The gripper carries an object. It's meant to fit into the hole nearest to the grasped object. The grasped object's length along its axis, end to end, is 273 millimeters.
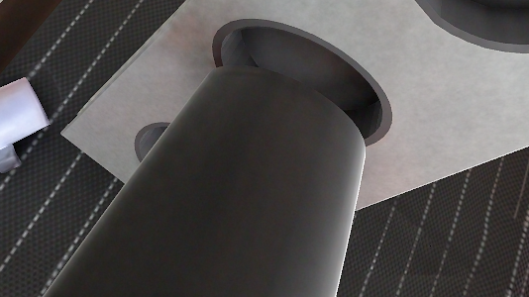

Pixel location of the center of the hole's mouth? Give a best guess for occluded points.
[299, 88]
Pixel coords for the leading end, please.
[284, 122]
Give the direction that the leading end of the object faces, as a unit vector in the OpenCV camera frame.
[0.32, -0.63, 0.71]
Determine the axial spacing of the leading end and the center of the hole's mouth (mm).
9.5 mm
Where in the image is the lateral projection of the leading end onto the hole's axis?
[289, 111]
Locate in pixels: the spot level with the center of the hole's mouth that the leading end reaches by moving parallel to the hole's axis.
[293, 99]
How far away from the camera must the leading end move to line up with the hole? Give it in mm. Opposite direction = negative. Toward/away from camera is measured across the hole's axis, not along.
-4.1
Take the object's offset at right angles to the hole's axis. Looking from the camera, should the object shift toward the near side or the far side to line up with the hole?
Near side
